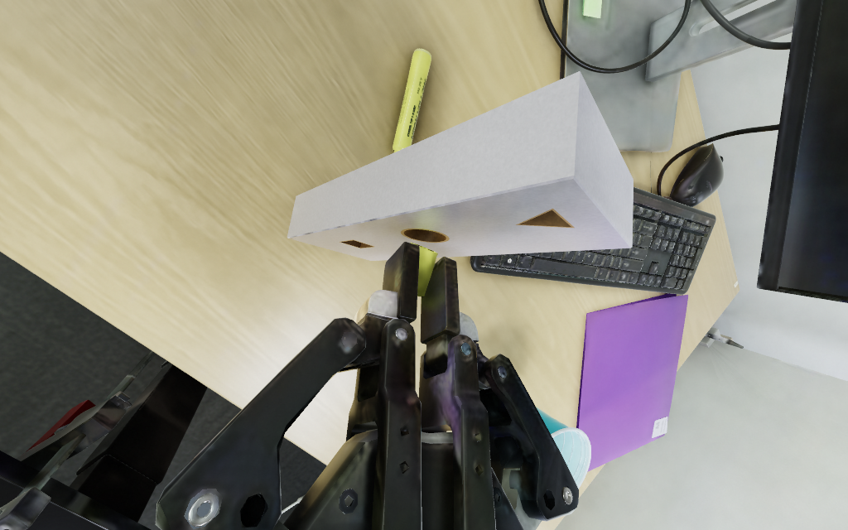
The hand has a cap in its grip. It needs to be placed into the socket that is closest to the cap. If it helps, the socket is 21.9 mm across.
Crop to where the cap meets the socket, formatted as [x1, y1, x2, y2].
[350, 200, 450, 300]
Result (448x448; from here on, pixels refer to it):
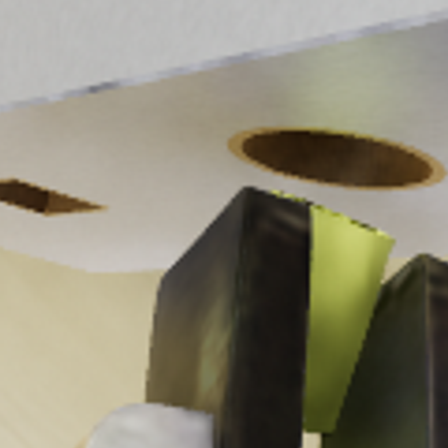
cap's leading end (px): (333, 213)
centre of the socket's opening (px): (336, 160)
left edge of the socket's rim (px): (240, 147)
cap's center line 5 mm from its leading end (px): (316, 255)
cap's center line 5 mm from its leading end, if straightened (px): (327, 258)
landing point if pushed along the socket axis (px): (342, 151)
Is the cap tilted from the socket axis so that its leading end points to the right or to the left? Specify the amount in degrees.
right, 14.0°
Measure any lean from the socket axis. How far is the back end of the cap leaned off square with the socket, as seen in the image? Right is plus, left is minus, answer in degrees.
-14.0°
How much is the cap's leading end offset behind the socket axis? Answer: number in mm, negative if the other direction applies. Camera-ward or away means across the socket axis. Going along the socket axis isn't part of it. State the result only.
-4.3
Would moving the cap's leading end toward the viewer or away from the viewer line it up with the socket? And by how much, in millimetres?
away, 4.3 mm
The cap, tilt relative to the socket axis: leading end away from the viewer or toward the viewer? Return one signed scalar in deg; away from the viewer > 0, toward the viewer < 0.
-15.3
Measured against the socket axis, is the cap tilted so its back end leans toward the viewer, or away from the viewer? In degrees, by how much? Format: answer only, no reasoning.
away, 15.3°
